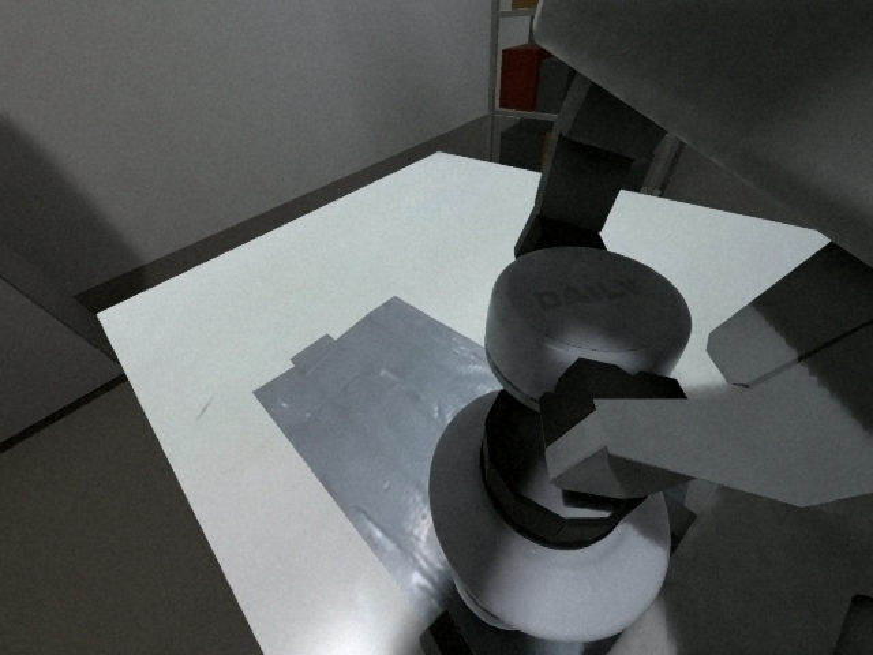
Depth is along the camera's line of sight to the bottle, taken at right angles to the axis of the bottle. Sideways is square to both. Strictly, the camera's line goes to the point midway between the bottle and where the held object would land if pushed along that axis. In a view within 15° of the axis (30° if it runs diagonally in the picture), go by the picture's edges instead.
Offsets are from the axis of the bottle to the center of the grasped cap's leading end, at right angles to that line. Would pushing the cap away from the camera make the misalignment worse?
Yes
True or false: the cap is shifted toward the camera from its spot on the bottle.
False
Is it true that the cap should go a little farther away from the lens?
No
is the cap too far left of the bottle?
yes
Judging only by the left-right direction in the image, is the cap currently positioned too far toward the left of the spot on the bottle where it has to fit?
Yes
